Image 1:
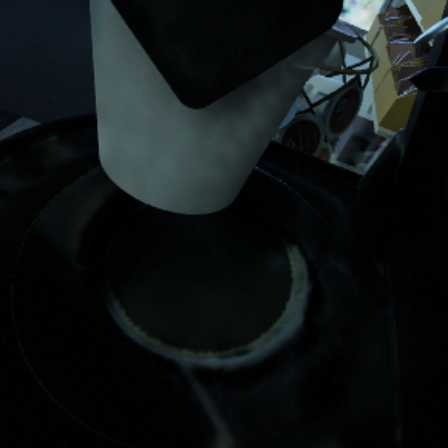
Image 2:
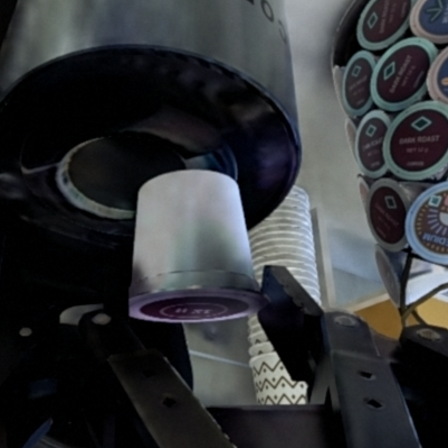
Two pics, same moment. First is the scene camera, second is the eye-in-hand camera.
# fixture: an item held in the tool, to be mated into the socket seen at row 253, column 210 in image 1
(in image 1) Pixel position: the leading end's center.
(174, 168)
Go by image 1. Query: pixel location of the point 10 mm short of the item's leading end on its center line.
(183, 135)
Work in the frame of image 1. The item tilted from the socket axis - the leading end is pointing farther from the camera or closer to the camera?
closer
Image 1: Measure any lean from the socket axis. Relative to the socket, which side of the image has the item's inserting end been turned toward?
Left
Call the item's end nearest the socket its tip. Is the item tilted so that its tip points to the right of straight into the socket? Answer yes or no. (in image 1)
no
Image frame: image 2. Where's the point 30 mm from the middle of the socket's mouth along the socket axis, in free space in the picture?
(120, 250)
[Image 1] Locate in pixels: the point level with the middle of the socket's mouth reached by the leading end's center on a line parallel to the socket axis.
(173, 187)
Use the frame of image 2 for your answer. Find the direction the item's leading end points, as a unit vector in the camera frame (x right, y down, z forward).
[-0.01, -0.94, 0.34]
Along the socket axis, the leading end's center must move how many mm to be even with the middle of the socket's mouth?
7.2 mm
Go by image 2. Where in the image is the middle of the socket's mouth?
(126, 184)
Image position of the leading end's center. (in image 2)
(187, 191)
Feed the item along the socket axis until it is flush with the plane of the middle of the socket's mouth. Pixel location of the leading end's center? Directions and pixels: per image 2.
(187, 176)
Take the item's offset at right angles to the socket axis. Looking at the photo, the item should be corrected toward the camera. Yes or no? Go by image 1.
Yes
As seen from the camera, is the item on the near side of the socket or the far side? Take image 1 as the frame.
far
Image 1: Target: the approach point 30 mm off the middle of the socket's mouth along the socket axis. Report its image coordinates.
(237, 160)
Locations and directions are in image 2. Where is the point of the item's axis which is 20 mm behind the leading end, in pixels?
(190, 242)
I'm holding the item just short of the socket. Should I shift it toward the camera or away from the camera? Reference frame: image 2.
I should shift it away from the camera.
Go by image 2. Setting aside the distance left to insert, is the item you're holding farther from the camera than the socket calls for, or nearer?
Nearer
